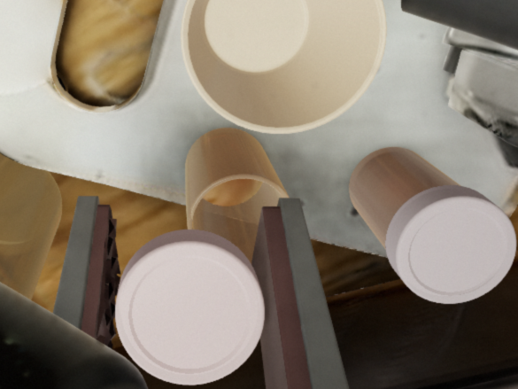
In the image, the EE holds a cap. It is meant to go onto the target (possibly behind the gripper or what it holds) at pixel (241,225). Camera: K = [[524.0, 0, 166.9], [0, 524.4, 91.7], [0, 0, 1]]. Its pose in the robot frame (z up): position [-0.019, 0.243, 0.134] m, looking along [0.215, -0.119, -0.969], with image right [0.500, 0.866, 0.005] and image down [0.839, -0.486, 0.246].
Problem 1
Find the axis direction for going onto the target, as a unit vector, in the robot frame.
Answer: [0.00, 0.00, -1.00]
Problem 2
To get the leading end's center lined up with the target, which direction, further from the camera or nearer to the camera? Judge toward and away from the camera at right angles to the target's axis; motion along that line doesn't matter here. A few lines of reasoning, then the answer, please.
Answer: Leading end at (188, 298), target at (241, 225)
Gap along the axis ≈ 17.5 mm
Pushed straight on, it lands at (184, 242)
Its miss has a component of 7.7 px further from the camera
Scale that way ≈ 4.58 px/mm
Offset = 7.7 / 4.58 = 1.7 mm
So: nearer
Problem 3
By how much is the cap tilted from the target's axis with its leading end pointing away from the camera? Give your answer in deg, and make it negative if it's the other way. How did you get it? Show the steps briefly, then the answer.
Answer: Leading end at (188, 298)
10 mm back along its center line: (189, 329)
If it were straight, that would be at (191, 340)
The difference has a component of 10.2 px nearer to the camera
At about 5.86 px/mm, that's 10.2 / 5.86 = 1.7 mm
Its tail end leans asin(1.7 / 10) = 10° that way, so its leading end points further from the camera
So: +10
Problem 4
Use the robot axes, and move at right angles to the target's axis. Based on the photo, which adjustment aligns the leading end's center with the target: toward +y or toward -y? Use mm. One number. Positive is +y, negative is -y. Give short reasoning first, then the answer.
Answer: Move to the right ≈ 11.6 mm, along [0.34, 0.94, 0.00]
Move further from the camera ≈ -1.7 mm, along [0.94, -0.34, 0.00]
y: 11.6 × 0.94 + -1.7 × -0.34 = 11.5 mm
So: +11.5
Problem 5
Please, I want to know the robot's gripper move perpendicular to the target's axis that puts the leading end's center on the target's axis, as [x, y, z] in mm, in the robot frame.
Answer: [2.3, 11.5, 0.0]
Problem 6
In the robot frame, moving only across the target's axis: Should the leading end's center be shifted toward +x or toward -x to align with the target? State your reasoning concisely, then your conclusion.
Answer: Move to the right ≈ 11.6 mm, along [0.34, 0.94, 0.00]
Move further from the camera ≈ -1.7 mm, along [0.94, -0.34, 0.00]
x: 11.6 × 0.34 + -1.7 × 0.94 = 2.3 mm
So: +x
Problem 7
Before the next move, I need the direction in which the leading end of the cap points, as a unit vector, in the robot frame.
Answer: [0.16, -0.06, -0.98]
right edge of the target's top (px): (296, 216)
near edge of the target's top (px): (233, 174)
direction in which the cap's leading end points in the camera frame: [0.02, -0.08, 1.00]
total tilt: 10°
